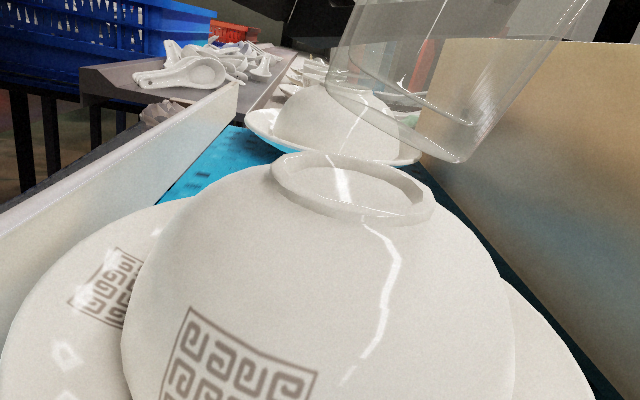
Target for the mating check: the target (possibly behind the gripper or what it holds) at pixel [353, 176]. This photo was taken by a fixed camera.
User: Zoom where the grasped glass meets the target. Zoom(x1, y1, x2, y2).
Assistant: zoom(220, 0, 570, 350)
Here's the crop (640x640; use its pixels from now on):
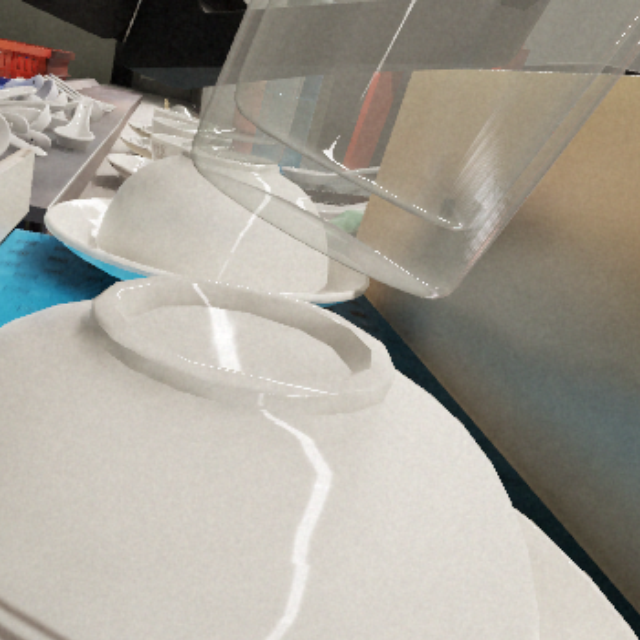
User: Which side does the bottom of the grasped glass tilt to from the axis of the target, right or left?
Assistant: Left
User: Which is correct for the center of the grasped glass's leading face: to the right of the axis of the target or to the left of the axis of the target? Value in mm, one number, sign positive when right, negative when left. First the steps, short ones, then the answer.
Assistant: Bottom at (313, 231), target at (244, 322)
Gap along the axis ≈ 15.9 mm
Pushed straight on, it lands at (284, 336)
Its miss has a component of 42.2 px right
Scale that way ≈ 6.75 px/mm
Offset = 42.2 / 6.75 = 6.3 mm
Answer: +6.3
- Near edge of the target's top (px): (224, 379)
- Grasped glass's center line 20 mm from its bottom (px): (392, 92)
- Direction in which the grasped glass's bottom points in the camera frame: [-0.45, 0.82, 0.35]
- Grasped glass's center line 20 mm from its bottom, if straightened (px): (354, 77)
